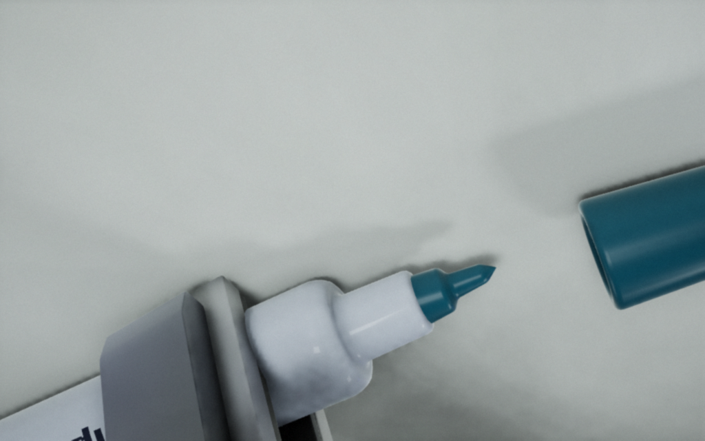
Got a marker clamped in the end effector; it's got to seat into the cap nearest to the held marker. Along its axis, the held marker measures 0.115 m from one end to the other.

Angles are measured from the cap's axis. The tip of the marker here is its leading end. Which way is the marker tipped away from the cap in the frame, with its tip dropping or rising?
rising

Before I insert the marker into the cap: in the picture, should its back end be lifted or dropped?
Lifted

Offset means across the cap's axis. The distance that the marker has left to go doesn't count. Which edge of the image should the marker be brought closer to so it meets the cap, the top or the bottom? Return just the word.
bottom

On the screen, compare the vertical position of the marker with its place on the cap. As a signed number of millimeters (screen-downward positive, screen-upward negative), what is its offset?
-2.8 mm

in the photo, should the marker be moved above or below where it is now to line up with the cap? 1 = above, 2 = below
2
